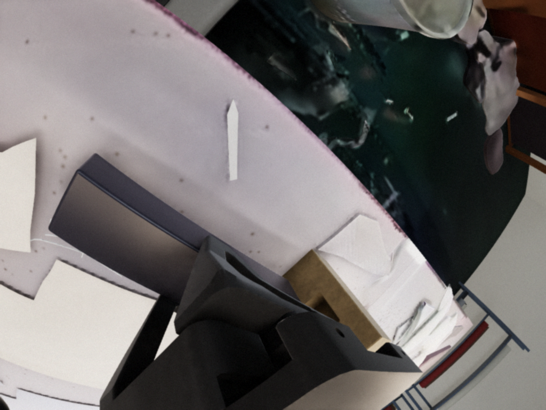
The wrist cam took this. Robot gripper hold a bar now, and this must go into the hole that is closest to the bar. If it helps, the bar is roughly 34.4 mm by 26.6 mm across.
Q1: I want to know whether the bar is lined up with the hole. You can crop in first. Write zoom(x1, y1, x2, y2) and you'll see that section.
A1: zoom(80, 110, 380, 410)
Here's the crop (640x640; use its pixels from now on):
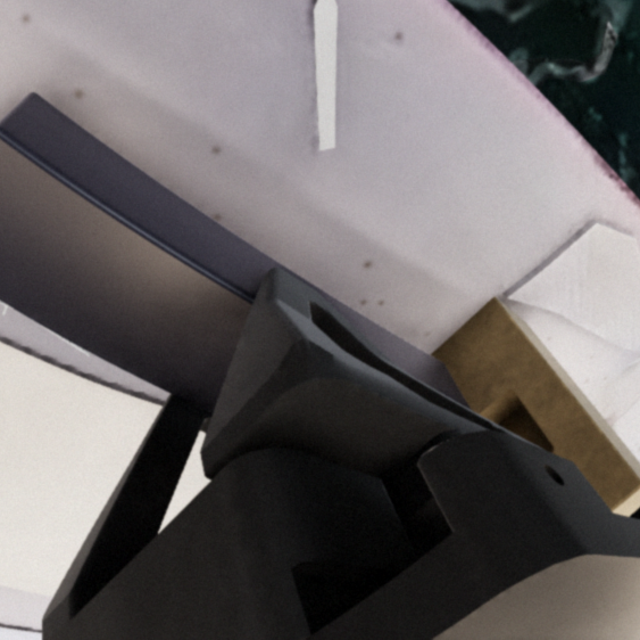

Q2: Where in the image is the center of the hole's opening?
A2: (490, 452)

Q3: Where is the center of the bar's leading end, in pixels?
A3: (423, 423)

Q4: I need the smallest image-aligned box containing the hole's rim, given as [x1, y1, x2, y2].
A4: [432, 386, 555, 517]

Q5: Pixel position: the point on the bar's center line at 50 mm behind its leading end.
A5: (303, 366)

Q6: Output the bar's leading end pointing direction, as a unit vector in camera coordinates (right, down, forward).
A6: [0.65, 0.54, 0.53]

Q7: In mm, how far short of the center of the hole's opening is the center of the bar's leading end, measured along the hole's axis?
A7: 13 mm

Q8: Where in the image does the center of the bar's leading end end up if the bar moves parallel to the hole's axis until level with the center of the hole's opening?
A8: (445, 432)

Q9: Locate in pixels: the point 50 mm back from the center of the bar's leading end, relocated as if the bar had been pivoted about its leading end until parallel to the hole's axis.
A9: (313, 374)

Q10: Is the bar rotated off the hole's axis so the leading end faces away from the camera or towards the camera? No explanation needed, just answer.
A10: Towards

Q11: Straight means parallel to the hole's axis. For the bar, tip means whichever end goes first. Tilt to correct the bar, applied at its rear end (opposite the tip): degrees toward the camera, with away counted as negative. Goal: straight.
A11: 6°

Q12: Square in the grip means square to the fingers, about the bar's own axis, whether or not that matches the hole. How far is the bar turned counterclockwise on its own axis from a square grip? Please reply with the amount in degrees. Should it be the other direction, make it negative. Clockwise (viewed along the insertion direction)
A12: -2

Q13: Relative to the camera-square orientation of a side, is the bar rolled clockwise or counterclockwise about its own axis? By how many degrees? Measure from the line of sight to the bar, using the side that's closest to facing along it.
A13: Clockwise, 31°

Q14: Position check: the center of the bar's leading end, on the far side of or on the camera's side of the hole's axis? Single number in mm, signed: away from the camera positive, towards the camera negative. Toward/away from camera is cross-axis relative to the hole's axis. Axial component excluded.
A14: 19

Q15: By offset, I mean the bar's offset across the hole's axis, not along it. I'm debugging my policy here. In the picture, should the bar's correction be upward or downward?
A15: Downward

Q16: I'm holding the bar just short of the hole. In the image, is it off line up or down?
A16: up

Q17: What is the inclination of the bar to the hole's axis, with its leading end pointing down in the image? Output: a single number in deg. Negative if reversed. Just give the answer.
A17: 1

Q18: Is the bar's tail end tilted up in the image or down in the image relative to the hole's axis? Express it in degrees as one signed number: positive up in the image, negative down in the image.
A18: 1
